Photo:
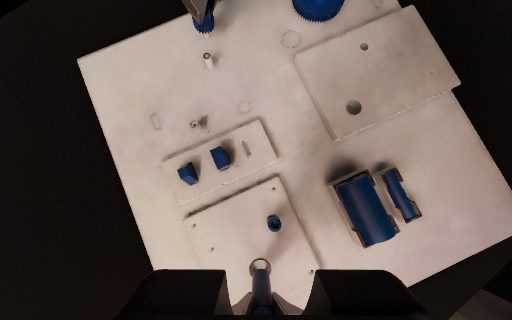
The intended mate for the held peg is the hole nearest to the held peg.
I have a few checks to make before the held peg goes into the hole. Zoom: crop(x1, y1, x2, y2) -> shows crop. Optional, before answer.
crop(210, 220, 310, 320)
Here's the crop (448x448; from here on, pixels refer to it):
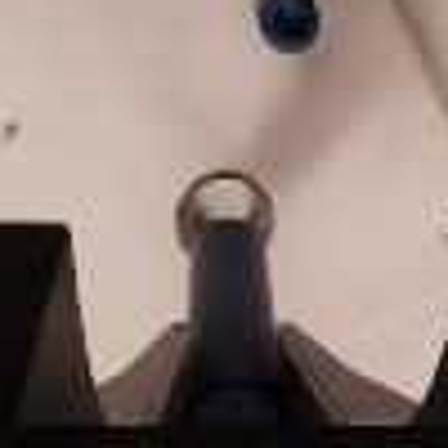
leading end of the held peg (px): (228, 257)
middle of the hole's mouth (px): (226, 222)
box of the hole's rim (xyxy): [185, 179, 267, 266]
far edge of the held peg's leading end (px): (230, 299)
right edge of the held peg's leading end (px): (267, 255)
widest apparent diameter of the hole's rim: 88 px
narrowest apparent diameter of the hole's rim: 82 px
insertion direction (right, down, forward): [0.00, 0.11, 0.99]
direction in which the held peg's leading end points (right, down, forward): [0.01, 0.11, 0.99]
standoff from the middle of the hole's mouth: 18.8 mm
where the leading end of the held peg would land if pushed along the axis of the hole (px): (226, 213)
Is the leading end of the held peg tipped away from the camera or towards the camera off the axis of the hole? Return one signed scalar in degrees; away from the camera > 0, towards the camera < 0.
0
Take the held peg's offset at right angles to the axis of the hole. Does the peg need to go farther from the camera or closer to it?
Farther from the camera, by 1.9 mm.
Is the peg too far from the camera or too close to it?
Too close to the camera, by 1.9 mm.
